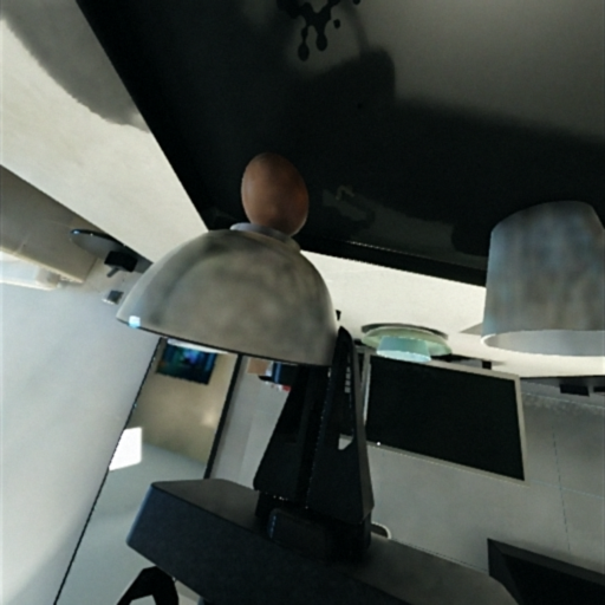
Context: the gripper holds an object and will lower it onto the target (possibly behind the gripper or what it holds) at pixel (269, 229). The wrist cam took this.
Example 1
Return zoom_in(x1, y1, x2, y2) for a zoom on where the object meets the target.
zoom_in(160, 170, 360, 370)
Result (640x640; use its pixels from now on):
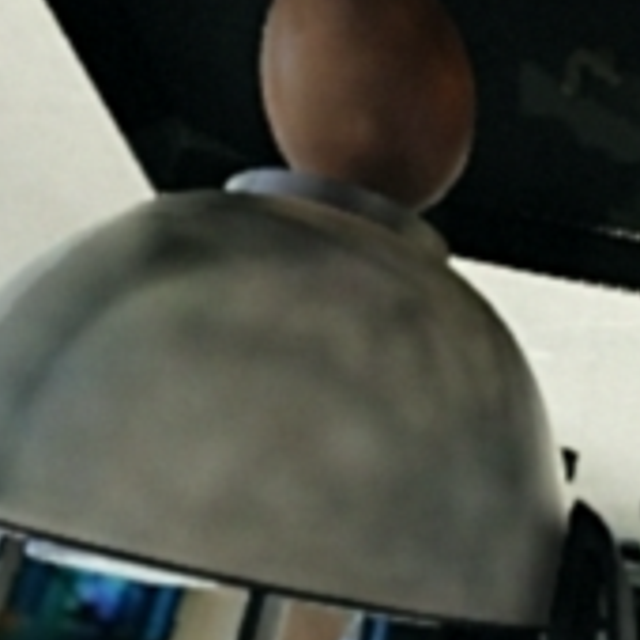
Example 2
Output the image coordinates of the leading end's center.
(341, 232)
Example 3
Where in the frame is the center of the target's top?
(349, 189)
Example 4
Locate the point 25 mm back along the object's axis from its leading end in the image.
(308, 351)
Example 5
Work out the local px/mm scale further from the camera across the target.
2.8
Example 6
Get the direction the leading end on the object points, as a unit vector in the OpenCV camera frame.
[0.23, -0.96, 0.15]
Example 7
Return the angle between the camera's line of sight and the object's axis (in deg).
69
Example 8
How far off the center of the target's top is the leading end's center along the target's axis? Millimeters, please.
9.8 mm
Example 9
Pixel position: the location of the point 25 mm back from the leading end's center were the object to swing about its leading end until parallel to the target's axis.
(308, 345)
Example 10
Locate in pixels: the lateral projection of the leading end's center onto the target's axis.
(338, 230)
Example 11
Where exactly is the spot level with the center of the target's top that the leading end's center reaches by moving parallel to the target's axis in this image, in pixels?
(352, 191)
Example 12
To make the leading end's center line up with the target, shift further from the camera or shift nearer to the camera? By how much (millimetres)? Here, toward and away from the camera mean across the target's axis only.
0.1 mm nearer
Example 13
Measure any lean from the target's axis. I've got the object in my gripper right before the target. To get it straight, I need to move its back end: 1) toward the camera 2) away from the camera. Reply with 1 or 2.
1
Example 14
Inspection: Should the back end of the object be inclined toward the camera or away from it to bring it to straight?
The back end should be inclined 9° toward the camera.
